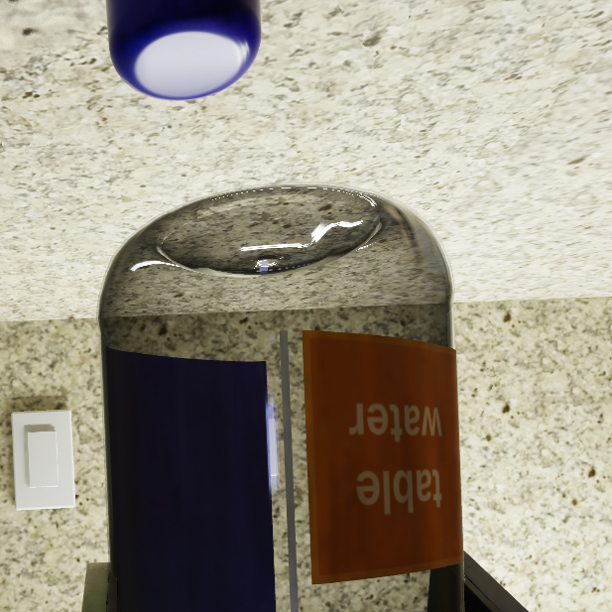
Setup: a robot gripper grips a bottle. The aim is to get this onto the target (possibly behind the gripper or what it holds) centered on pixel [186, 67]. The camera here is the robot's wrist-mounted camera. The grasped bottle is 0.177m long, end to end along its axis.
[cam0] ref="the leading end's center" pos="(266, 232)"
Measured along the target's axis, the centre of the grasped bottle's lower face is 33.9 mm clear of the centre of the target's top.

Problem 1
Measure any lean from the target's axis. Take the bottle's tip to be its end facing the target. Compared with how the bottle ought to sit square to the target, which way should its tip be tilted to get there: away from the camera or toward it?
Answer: Away from the camera
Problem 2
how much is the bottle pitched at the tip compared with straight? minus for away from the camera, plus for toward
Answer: +3.9°
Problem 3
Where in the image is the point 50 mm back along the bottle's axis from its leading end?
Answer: (275, 480)
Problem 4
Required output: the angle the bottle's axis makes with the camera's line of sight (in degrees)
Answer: 71.8 deg
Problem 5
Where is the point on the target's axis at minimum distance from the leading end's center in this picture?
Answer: (195, 231)
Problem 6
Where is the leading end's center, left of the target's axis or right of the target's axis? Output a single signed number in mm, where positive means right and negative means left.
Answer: 14.0
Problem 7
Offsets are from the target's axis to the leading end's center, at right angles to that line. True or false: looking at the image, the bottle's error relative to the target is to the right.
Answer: True
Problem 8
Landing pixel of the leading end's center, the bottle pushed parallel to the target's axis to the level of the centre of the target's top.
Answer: (256, 69)
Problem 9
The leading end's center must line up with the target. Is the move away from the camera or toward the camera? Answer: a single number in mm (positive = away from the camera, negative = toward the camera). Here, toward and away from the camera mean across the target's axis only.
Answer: -4.1
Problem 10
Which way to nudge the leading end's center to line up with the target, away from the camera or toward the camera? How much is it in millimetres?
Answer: Toward, 4.1 mm
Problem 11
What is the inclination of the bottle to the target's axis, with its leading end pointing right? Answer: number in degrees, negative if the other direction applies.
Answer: 1.3
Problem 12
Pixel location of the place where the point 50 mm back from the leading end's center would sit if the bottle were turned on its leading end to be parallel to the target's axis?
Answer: (281, 479)
